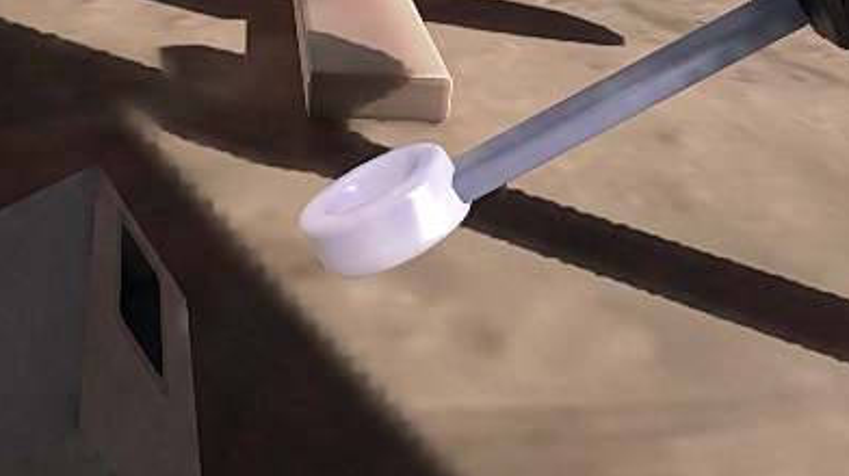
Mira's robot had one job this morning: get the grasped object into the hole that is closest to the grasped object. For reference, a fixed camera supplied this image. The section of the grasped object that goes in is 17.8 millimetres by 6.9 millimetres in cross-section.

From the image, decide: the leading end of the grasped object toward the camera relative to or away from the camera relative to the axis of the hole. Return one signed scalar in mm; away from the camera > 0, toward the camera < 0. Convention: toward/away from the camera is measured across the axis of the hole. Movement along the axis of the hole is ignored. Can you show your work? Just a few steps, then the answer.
Leading end at [311, 248], hole at [141, 295]
Gap along the axis ≈ 17.6 mm
Pushed straight in, it lands at [162, 324]
Its miss has a component of 6.5 px away from the camera
Scale that way ≈ 2.44 px/mm
Offset = 6.5 / 2.44 = 2.7 mm
Answer: 2.7

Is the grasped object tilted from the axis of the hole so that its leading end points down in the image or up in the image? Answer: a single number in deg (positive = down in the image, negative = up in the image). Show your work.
Leading end at [311, 248]
50 mm back along its center line: [714, 34]
If it were straight, that would be at [717, 41]
The difference has a component of 7.0 px up in the image
At about 9.08 px/mm, that's 7.0 / 9.08 = 0.8 mm
Its back end leans asin(0.8 / 50) = 1° that way, so its leading end points down in the image
Answer: 1

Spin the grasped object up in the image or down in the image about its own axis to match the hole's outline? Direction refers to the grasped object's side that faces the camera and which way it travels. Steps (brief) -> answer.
Across its leading end, its midline runs from [296, 220] to [325, 275]
Matched to the hole, that would run from [296, 223] to [324, 272]
So it's rolled about 13° up in the image
Answer: Down
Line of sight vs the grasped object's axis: 85 degrees
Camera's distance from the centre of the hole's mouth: 11.2 cm
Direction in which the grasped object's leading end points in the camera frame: [-0.88, 0.46, -0.07]
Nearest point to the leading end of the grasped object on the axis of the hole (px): [293, 218]
